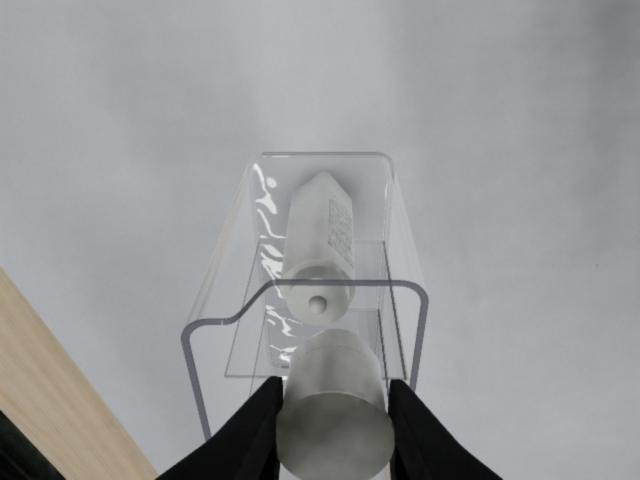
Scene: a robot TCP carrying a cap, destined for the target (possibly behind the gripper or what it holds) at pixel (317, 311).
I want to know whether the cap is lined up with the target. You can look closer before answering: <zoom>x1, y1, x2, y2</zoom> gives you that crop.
<zoom>200, 240, 440, 480</zoom>
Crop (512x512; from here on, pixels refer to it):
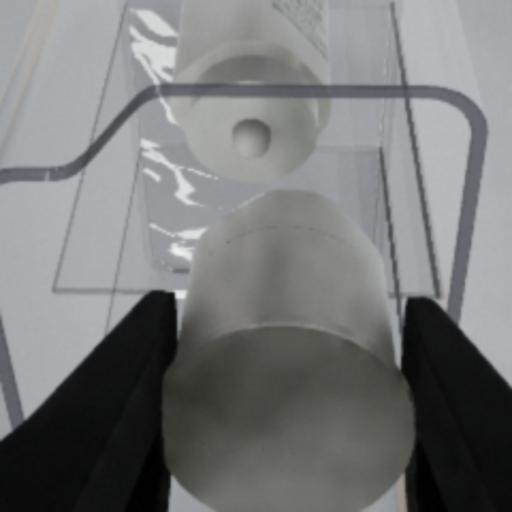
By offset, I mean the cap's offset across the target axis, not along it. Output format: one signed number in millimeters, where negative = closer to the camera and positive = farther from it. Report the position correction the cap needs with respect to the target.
-2.2
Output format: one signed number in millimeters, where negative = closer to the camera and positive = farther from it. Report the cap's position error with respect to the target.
2.2
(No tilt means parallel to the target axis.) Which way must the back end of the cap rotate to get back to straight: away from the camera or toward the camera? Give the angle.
Away from the camera, 12°
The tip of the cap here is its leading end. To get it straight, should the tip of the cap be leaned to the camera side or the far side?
Lean it 12° to the camera side.
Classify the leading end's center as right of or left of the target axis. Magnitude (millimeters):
5.4 mm right
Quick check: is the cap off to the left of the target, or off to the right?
It's off to the right.
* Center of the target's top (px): (250, 151)
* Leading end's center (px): (286, 272)
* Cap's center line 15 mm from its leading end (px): (285, 355)
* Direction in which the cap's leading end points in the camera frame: [0.04, -0.36, 0.93]
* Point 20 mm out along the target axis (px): (244, 260)
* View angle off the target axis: 42°
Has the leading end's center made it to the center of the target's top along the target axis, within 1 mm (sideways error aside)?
No
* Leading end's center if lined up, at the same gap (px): (244, 258)
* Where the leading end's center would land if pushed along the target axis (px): (287, 164)
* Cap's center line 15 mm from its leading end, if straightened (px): (286, 375)
